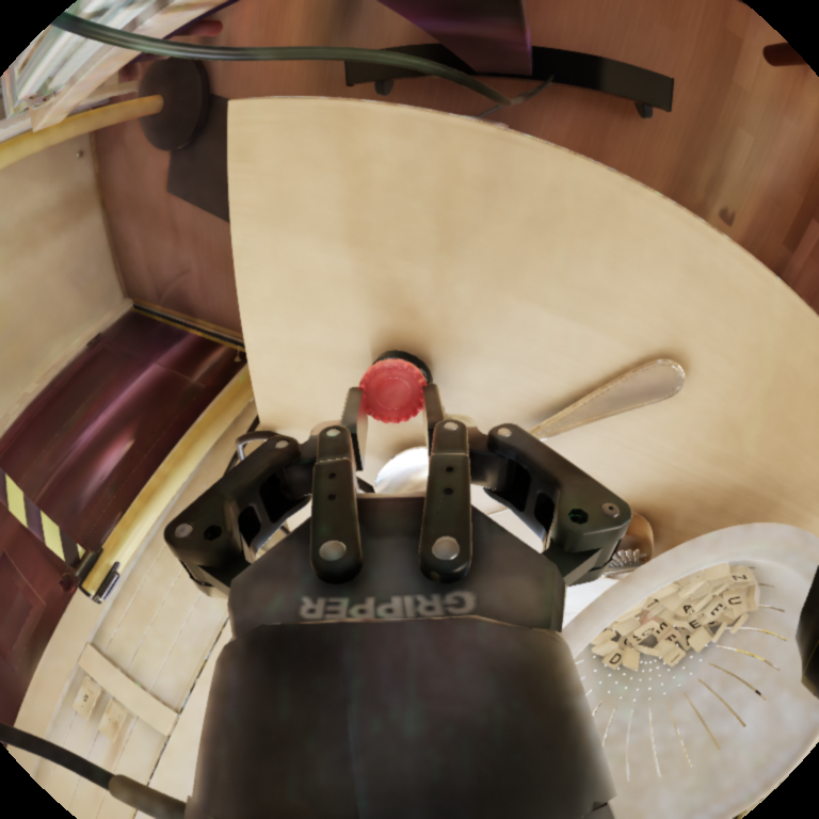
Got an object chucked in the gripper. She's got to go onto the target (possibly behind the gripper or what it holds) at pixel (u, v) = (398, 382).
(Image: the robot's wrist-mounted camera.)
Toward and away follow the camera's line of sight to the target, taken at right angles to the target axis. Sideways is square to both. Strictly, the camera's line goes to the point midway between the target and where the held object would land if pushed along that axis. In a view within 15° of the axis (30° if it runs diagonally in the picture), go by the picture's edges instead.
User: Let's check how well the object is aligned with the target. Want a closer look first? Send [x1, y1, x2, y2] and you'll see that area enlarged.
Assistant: [330, 290, 470, 430]
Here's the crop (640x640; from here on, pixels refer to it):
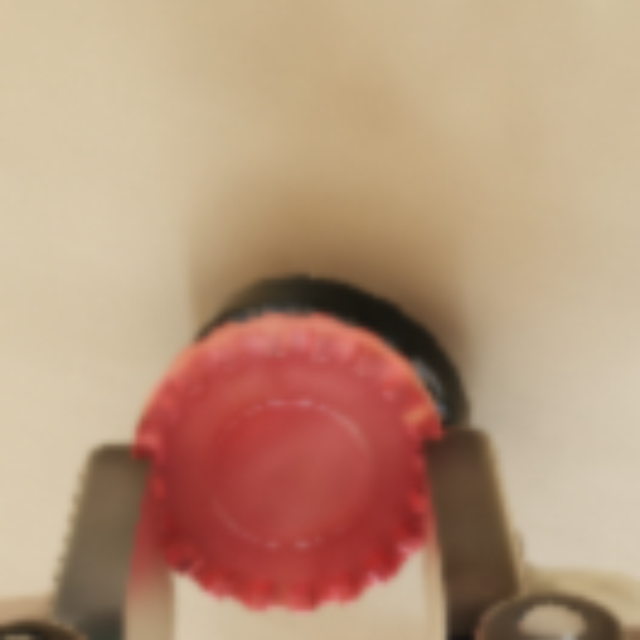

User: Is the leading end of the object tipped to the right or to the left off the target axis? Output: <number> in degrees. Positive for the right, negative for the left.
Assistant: -13

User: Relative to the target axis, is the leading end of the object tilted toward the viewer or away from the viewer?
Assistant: Away

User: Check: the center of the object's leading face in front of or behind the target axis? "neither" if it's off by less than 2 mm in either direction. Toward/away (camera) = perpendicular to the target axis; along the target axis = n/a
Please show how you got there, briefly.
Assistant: Leading end at (288, 455), target at (315, 424)
Gap along the axis ≈ 9.3 mm
Pushed straight on, it lands at (318, 399)
Its miss has a component of 23.7 px toward the viewer
Scale that way ≈ 6.64 px/mm
Offset = 23.7 / 6.64 = 3.6 mm
Final answer: In front
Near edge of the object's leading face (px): (342, 318)
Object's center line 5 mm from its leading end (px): (289, 478)
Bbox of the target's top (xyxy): [178, 302, 457, 534]
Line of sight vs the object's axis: 27 degrees
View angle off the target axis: 45 degrees
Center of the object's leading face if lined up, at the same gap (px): (286, 481)
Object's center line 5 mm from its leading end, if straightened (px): (271, 488)
